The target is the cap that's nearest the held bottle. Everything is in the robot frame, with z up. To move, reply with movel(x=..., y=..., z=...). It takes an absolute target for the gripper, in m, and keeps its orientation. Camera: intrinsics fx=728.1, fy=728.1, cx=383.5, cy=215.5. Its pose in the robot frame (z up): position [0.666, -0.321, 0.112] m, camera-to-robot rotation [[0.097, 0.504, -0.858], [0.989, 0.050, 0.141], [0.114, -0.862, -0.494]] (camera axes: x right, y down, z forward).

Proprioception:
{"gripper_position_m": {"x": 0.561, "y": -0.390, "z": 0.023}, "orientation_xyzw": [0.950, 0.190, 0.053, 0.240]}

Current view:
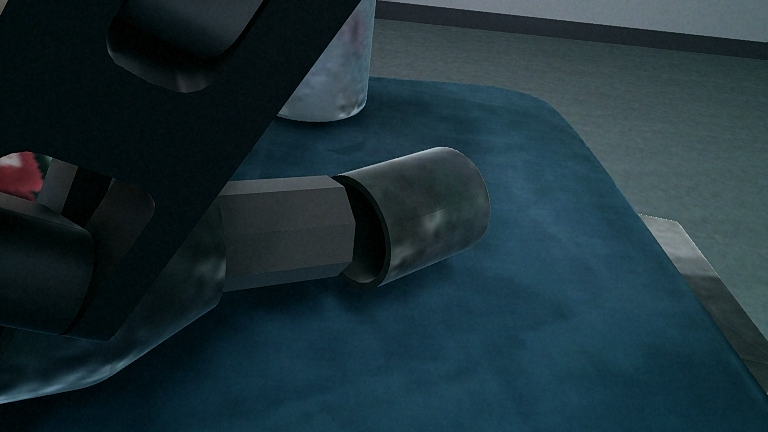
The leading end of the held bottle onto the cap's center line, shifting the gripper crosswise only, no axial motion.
movel(x=0.561, y=-0.390, z=0.019)
